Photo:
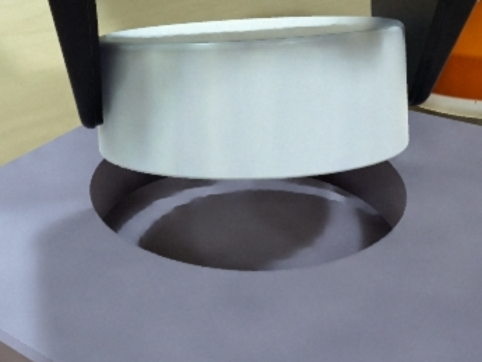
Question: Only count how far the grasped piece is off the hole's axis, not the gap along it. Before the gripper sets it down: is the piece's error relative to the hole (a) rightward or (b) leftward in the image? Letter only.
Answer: a
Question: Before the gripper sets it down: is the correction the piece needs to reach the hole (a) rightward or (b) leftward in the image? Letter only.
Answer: b
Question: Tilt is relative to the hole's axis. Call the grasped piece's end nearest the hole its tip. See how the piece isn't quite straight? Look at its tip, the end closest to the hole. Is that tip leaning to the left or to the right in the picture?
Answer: Right
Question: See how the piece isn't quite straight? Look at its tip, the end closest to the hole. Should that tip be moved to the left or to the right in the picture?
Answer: Left
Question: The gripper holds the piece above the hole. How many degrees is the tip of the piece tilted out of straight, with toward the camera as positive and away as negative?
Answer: +14°
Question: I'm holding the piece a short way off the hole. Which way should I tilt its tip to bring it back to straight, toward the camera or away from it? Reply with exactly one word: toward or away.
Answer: away
